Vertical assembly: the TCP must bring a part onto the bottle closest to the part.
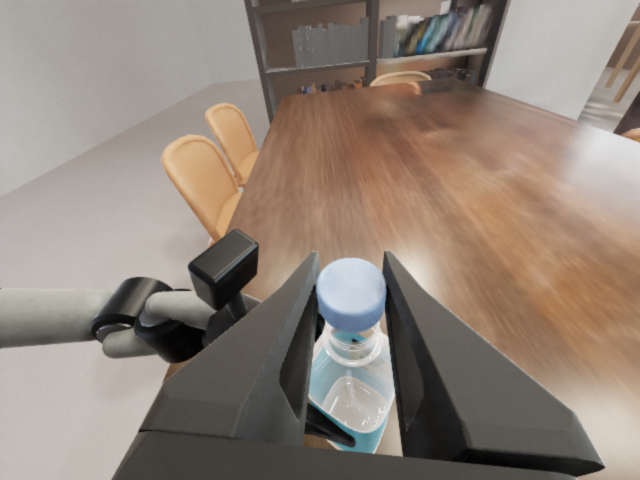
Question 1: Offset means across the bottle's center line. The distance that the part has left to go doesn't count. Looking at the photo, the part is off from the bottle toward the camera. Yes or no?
No
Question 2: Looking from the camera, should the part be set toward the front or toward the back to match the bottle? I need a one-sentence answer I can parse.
It should be set toward the front.
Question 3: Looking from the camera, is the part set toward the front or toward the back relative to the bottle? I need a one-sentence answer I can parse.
It is set toward the back.
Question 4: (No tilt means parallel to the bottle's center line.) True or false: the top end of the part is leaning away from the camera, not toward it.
False
